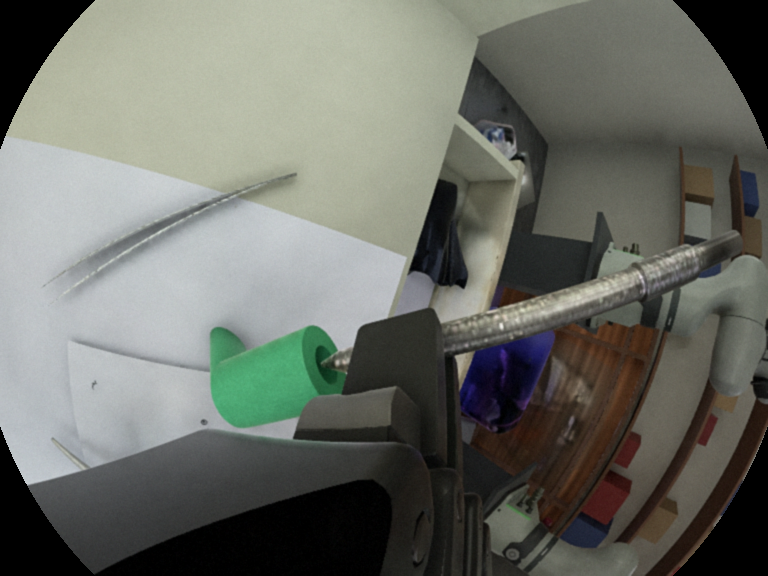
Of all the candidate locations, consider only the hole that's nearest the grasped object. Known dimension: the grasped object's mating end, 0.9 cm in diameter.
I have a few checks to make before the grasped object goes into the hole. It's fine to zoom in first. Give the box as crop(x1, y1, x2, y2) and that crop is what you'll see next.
crop(260, 320, 360, 420)
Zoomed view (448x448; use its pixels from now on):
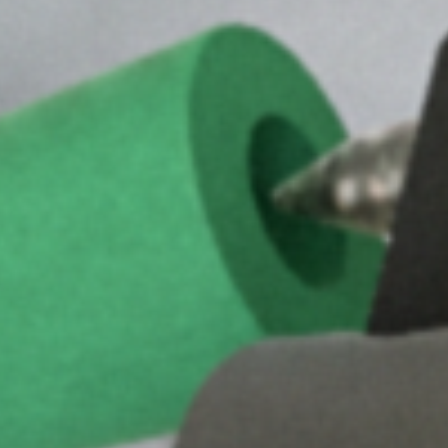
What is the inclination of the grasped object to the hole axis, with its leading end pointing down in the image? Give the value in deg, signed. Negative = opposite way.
-8
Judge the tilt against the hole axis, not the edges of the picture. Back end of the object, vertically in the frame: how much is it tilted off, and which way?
8°, down
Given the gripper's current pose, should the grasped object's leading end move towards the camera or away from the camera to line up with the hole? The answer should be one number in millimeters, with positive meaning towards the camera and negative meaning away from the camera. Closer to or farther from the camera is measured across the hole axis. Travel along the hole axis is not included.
-8.9
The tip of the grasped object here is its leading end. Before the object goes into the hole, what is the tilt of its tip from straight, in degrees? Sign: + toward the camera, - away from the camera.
-7°
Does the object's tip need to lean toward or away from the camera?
It needs to lean toward the camera.
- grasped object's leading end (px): (276, 200)
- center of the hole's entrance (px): (299, 201)
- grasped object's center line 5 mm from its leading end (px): (336, 190)
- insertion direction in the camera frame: [-0.91, 0.38, 0.16]
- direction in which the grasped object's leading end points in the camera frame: [-0.92, 0.26, 0.31]
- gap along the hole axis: 2.7 mm
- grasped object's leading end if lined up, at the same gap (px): (328, 191)
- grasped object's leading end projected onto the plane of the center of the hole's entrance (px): (245, 211)
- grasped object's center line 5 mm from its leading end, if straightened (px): (337, 179)
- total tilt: 11°
